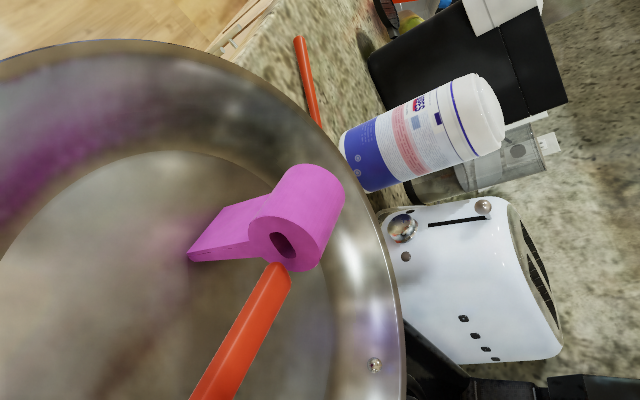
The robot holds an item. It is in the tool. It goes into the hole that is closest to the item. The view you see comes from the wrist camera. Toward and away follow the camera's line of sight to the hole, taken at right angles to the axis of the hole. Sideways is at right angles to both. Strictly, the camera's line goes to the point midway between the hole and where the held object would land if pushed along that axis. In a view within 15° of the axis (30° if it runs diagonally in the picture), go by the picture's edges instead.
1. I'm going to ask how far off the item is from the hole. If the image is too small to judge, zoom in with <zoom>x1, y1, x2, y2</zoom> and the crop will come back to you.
<zoom>180, 150, 370, 340</zoom>
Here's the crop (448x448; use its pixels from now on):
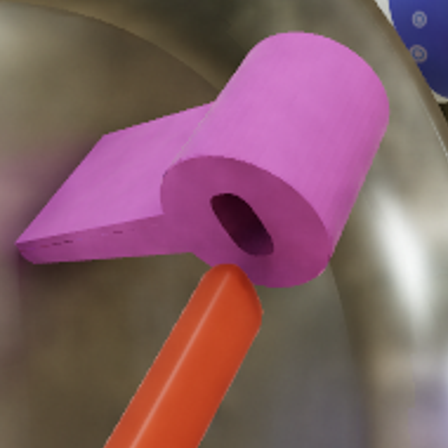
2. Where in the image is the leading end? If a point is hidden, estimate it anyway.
[243, 282]
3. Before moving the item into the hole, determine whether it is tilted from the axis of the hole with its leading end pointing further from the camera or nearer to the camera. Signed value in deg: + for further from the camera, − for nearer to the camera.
6
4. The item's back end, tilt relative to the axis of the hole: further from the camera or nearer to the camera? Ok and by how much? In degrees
Nearer, 6°
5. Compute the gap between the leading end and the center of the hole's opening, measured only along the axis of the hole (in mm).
7.2 mm
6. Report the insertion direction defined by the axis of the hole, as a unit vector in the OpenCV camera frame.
[0.32, -0.62, 0.72]
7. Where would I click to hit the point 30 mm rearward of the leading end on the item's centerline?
[178, 398]
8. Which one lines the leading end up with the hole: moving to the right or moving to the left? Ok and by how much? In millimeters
Left, 5.7 mm
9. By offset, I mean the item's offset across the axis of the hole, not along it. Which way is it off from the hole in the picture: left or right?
Right
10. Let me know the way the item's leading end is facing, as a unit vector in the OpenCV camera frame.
[0.30, -0.54, 0.79]
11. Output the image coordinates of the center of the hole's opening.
[242, 225]
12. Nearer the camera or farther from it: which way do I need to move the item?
Nearer the camera.
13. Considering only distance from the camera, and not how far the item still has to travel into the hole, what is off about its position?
It is too far from the camera
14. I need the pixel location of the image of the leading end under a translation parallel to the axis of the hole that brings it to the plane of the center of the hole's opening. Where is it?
[256, 256]
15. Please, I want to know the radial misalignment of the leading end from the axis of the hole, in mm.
9.3 mm
